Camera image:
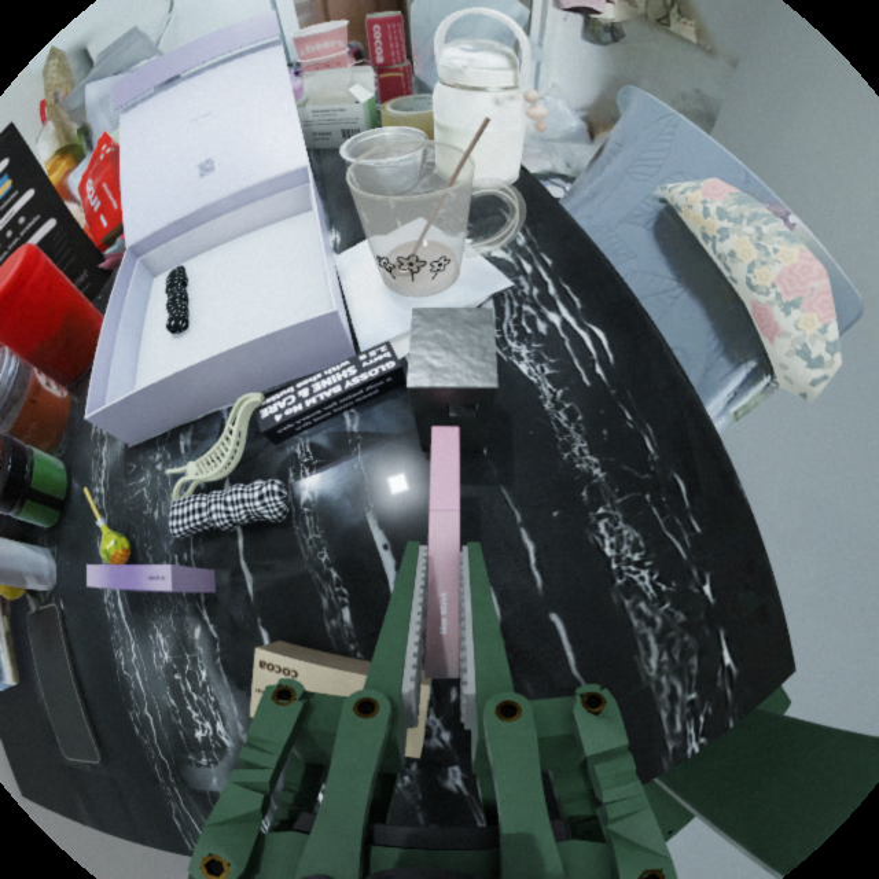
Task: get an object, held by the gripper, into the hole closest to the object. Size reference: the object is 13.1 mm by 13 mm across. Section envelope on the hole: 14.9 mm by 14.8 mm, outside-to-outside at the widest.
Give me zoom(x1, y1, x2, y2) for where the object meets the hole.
zoom(350, 360, 530, 540)
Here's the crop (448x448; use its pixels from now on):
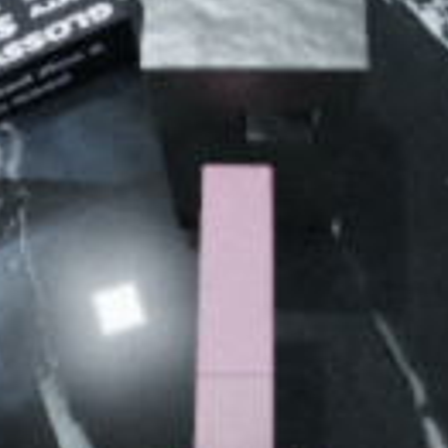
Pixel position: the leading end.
[236, 182]
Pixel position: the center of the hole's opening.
[279, 125]
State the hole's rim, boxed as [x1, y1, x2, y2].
[241, 109, 318, 140]
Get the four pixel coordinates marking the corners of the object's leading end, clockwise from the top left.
[202, 163], [271, 164], [269, 199], [204, 199]
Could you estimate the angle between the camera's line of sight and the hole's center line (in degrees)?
65
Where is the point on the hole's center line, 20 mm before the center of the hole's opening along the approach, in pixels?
[279, 219]
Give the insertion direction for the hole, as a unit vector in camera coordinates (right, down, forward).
[0.02, -0.93, 0.35]
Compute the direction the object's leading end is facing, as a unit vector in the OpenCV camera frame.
[0.02, -0.85, 0.52]
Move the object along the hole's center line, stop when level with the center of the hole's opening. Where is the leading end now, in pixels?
[237, 124]
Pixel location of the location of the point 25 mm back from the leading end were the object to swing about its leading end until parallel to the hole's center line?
[234, 306]
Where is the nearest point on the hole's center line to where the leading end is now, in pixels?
[279, 183]
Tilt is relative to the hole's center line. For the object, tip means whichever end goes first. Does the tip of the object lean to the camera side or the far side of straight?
It leans to the far side, by 10°.
